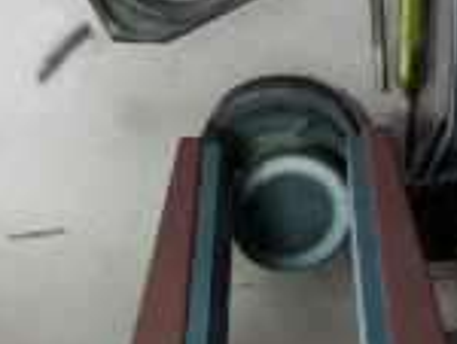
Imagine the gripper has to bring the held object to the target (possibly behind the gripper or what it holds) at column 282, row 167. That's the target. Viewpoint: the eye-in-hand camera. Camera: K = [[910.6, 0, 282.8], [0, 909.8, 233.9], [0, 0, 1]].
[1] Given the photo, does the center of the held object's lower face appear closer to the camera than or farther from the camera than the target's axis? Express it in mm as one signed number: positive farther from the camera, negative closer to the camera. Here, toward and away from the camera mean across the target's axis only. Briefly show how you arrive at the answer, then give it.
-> Leading end at [290, 209], target at [282, 167]
Gap along the axis ≈ 6.7 mm
Pushed straight on, it lands at [291, 188]
Its miss has a component of 20.6 px farther from the camera
Scale that way ≈ 4.29 px/mm
Offset = 20.6 / 4.29 = 4.8 mm
So: 4.8
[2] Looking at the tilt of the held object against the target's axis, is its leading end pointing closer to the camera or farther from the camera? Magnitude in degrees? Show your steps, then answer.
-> If it were straight, the held object would be seen about 37° from end-on
It's seen about 15° from end-on
Its back end leans 37 - 15 = 22° closer to the camera, so its leading end points farther from the camera
So: farther, 22 degrees
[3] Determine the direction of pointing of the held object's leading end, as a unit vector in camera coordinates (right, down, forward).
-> [0.02, -0.29, 0.96]
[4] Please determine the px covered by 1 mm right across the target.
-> 5.3
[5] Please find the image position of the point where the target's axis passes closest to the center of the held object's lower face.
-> [281, 188]
